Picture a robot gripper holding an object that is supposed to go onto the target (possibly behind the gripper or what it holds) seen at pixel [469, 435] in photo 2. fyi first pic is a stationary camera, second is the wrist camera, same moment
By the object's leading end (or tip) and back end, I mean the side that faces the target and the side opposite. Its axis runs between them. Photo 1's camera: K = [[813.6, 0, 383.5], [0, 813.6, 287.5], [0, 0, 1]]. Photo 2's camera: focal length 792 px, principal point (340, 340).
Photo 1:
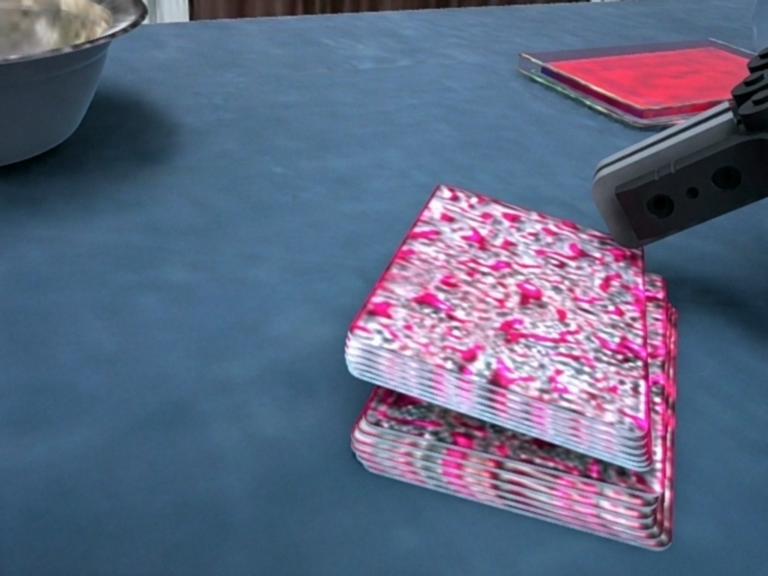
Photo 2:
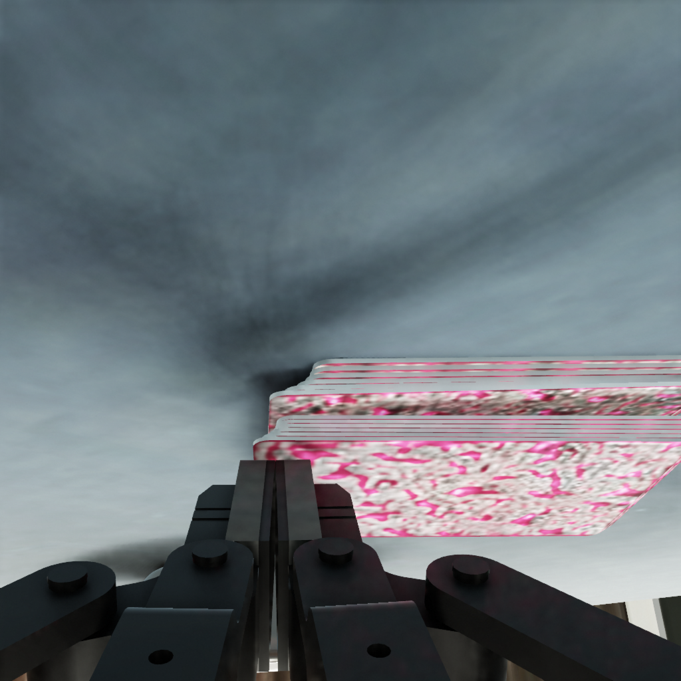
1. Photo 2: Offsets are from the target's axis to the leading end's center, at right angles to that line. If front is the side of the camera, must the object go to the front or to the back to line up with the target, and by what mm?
To the front, 4.9 mm.
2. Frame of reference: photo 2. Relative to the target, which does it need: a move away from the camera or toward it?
toward
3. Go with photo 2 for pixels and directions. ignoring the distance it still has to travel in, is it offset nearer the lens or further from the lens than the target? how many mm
further from the lens, 4.9 mm
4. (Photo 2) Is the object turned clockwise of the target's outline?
No.
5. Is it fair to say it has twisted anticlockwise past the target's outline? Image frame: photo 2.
Yes
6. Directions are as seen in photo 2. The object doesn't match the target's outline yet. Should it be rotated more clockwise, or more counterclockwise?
It should be rotated more clockwise.
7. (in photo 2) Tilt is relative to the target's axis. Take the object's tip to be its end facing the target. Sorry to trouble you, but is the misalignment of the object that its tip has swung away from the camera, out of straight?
Yes
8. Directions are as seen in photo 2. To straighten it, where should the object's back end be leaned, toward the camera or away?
It should be leaned away from the camera.
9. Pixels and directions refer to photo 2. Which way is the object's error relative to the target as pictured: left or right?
Left
